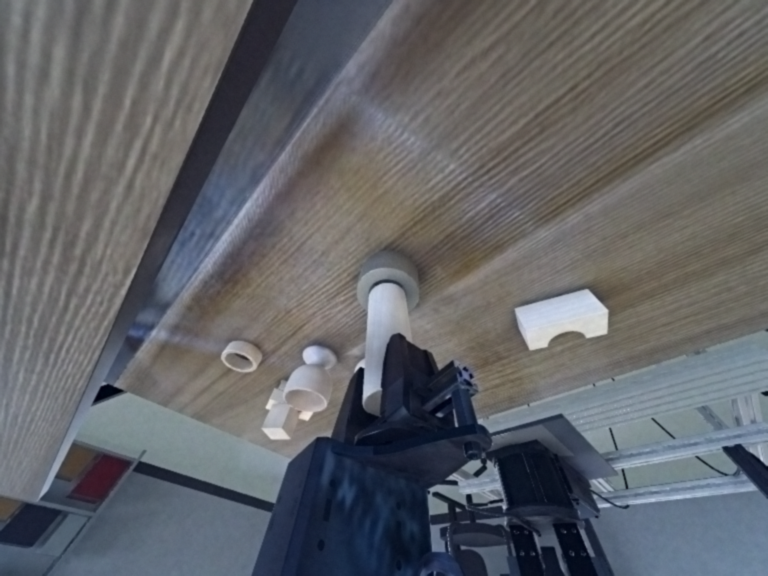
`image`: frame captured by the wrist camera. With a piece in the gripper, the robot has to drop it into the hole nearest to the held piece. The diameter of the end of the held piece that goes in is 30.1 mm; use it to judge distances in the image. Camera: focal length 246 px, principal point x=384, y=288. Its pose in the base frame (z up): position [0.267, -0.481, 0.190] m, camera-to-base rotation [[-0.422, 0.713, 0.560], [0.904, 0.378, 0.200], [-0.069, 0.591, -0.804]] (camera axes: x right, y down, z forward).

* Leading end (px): x=387, y=298
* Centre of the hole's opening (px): x=387, y=295
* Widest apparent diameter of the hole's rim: 38 px
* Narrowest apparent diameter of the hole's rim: 30 px
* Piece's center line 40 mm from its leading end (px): x=388, y=332
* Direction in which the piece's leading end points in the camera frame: [-0.02, -0.56, 0.83]
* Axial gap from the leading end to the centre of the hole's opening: 4.1 mm
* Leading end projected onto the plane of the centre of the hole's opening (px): x=387, y=295
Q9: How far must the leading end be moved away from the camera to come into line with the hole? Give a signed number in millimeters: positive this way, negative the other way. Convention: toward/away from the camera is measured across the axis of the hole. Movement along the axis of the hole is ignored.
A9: -0.1
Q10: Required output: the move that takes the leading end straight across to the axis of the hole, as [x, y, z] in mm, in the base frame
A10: [-0.1, 0.0, 0.0]
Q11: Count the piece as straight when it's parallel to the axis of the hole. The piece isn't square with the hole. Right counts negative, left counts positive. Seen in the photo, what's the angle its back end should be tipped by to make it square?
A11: 5°
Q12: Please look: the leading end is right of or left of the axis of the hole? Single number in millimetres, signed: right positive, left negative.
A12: 0.0
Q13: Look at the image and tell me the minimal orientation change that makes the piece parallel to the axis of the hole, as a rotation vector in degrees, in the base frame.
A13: [3, 4, 0]
